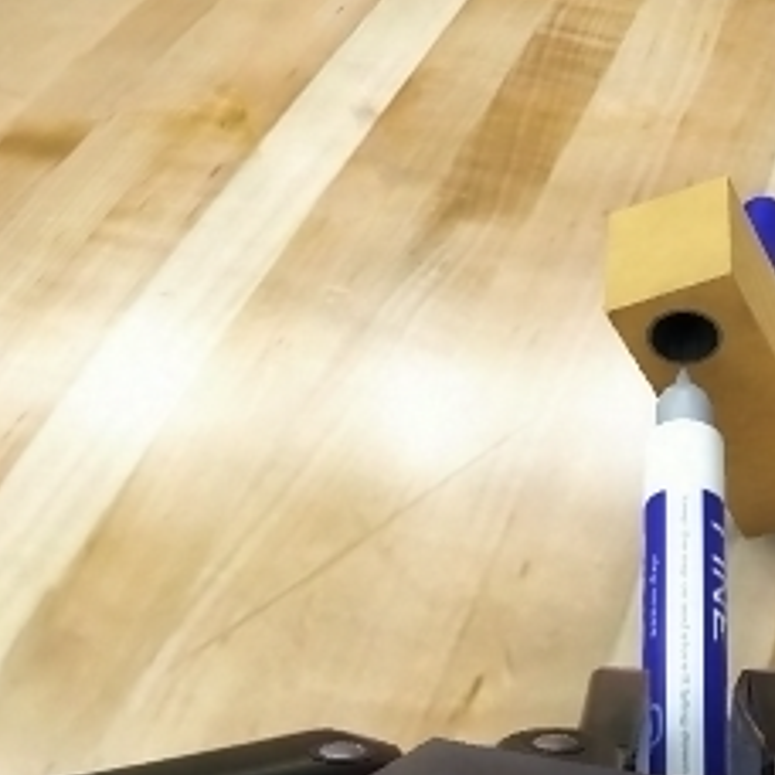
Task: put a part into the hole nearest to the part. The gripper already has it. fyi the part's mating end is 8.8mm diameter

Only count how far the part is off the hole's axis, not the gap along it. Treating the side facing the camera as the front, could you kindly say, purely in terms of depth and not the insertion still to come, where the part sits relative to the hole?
Behind it

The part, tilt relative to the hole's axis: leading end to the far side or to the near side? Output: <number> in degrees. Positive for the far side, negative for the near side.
-3.8

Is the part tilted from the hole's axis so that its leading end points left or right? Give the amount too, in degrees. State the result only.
0.8° left
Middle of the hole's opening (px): [684, 337]
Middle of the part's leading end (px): [683, 370]
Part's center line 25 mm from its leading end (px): [684, 498]
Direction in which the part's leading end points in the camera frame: [0.01, -0.72, 0.69]
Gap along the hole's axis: 4 mm
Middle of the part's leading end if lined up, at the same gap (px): [684, 354]
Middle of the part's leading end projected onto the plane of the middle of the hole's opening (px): [683, 353]
